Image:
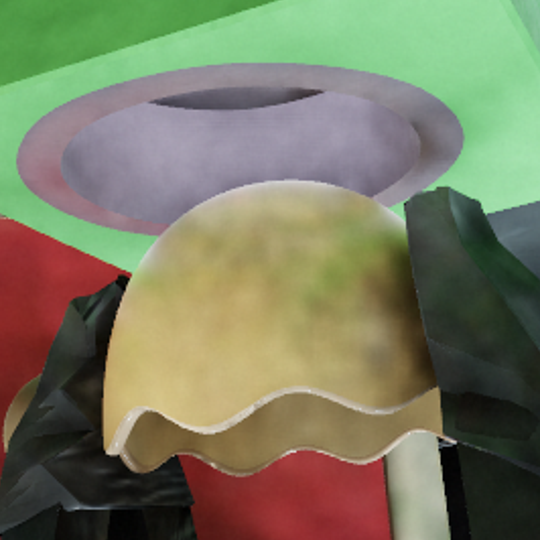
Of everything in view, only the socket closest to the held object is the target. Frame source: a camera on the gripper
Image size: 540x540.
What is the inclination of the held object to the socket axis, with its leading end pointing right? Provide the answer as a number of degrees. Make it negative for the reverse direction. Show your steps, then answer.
Leading end at (276, 194)
30 mm back along its center line: (298, 442)
If it were straight, that would be at (297, 443)
The difference has a component of 0.8 px right
At about 9.13 px/mm, that's 0.8 / 9.13 = 0.1 mm
Its back end leans asin(0.1 / 30) = 0° that way
Answer: 0
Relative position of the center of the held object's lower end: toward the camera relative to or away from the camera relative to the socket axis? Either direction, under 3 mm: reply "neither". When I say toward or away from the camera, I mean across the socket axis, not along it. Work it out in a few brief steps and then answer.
Leading end at (276, 194), socket at (241, 167)
Gap along the axis ≈ 2.9 mm
Pushed straight in, it lands at (274, 171)
Its miss has a component of 6.1 px away from the camera
Scale that way ≈ 3.14 px/mm
Offset = 6.1 / 3.14 = 1.9 mm
Answer: neither
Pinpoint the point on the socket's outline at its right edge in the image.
(419, 153)
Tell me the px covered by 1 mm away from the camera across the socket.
3.2
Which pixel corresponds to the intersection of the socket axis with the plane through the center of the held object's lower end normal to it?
(242, 190)
